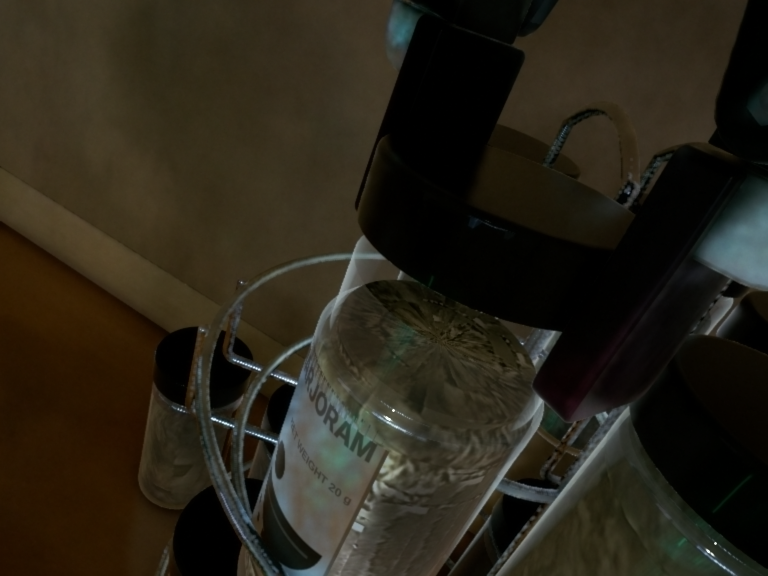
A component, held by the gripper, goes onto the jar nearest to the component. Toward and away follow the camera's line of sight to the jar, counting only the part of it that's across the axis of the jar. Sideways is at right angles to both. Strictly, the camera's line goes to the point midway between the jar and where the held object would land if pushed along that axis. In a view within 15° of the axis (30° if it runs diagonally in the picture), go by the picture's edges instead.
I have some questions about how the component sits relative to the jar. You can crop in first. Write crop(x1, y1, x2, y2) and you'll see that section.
crop(240, 110, 680, 550)
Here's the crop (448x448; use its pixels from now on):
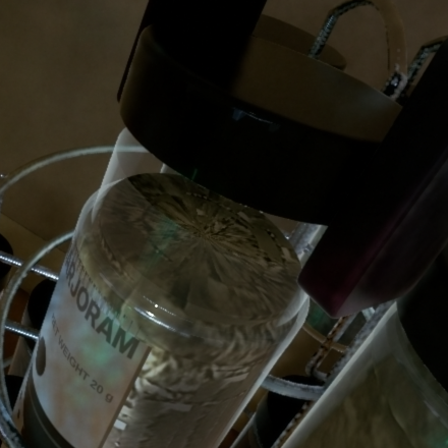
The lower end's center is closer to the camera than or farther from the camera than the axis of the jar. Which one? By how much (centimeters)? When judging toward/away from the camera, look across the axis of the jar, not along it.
0.32 cm farther
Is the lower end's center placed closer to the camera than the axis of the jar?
No
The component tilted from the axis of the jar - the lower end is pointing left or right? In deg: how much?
3° right
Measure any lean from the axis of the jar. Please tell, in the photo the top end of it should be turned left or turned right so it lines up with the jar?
right
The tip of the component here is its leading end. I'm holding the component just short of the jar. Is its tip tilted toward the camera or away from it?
Toward the camera.
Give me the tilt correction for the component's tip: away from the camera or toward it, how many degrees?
Away from the camera, 2°
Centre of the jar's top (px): (204, 234)
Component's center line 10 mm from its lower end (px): (276, 88)
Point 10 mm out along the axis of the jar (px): (227, 188)
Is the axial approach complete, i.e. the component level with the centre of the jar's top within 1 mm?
No
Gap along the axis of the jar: 1.77 cm
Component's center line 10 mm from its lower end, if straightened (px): (279, 89)
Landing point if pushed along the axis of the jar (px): (211, 227)
